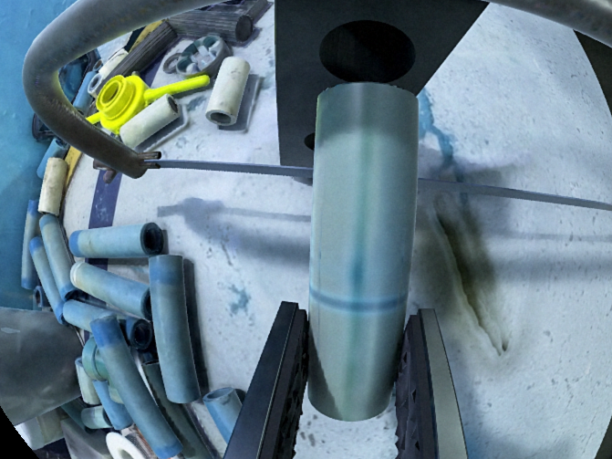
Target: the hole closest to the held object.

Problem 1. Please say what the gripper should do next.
Swing the held object's tail end 15 degrees towards the camera, pivoting on its leading end. Then guide it straight in.
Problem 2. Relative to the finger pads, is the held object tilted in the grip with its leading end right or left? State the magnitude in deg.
0 degrees
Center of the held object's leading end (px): (368, 100)
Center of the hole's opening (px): (367, 56)
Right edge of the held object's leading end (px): (417, 103)
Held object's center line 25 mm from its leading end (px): (364, 204)
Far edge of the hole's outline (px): (366, 84)
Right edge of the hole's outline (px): (415, 59)
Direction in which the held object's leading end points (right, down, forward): [0.05, -1.00, -0.03]
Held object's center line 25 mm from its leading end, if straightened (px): (364, 201)
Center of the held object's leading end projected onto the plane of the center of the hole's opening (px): (368, 57)
